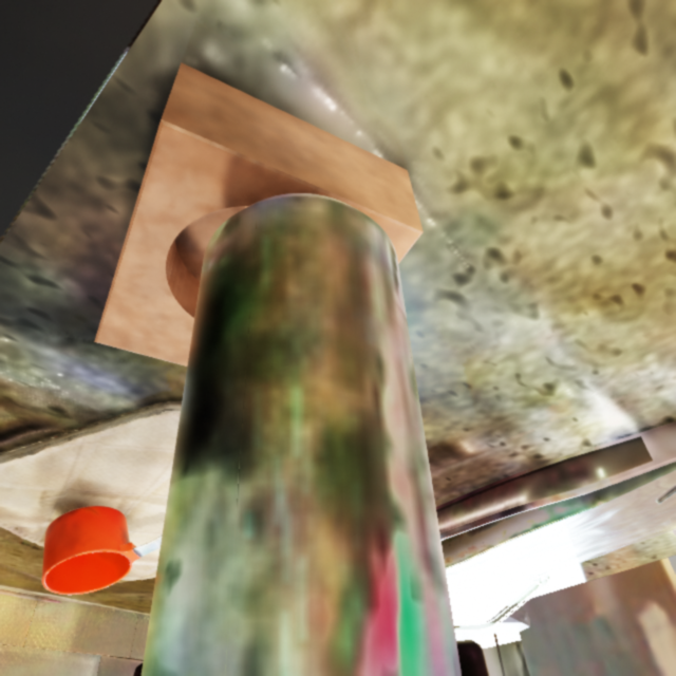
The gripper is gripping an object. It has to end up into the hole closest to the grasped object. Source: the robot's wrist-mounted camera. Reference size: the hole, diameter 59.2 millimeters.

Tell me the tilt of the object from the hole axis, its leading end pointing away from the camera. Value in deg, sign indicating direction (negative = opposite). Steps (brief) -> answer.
If it were straight, the object would be seen about 39° from end-on
It's seen about 44° from end-on
Its rear end leans 44 - 39 = 5° away from the camera, so its leading end points toward the camera
=> -5

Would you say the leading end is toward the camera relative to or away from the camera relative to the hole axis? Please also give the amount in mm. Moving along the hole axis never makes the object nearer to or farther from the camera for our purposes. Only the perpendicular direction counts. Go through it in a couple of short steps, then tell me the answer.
Leading end at (301, 257), hole at (255, 280)
Gap along the axis ≈ 10.1 mm
Pushed straight in, it lands at (301, 237)
Its miss has a component of 45.0 px toward the camera
Scale that way ≈ 2.37 px/mm
Offset = 45.0 / 2.37 = 19.0 mm
=> 19.0 mm toward

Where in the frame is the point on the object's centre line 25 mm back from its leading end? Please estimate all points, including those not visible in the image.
(301, 321)

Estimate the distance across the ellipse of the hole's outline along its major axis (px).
177

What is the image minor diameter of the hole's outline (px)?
132

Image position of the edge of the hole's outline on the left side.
(166, 276)

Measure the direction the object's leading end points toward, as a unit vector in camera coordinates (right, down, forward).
[-0.04, -0.80, 0.60]

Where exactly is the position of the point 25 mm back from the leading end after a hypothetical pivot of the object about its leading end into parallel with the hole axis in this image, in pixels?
(302, 316)

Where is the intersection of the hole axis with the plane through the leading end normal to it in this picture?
(254, 300)

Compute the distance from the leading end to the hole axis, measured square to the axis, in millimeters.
23.8
